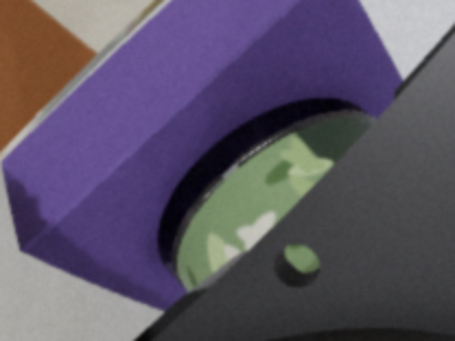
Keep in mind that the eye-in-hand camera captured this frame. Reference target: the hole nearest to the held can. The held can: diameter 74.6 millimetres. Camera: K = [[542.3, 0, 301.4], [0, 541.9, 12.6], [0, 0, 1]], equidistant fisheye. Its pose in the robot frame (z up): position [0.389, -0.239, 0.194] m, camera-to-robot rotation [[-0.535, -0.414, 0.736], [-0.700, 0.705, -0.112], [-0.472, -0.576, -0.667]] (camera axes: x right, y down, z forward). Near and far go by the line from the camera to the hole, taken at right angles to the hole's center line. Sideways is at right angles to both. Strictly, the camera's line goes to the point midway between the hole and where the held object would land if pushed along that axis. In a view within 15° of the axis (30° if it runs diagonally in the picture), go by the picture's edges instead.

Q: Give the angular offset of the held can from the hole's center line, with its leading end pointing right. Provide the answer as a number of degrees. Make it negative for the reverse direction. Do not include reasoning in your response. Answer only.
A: 0
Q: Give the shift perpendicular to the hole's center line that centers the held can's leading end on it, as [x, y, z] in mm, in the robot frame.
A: [0.0, 0.9, 0.6]
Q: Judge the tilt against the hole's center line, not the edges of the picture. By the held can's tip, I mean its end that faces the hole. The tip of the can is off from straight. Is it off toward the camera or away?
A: toward
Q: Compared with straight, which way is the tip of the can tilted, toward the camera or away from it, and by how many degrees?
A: Toward the camera, 4°
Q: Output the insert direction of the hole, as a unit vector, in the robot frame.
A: [1.00, 0.00, 0.00]
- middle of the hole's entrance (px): (277, 205)
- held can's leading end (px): (288, 212)
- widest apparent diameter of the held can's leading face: 255 px
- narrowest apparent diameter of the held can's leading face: 127 px
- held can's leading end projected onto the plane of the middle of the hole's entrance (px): (280, 203)
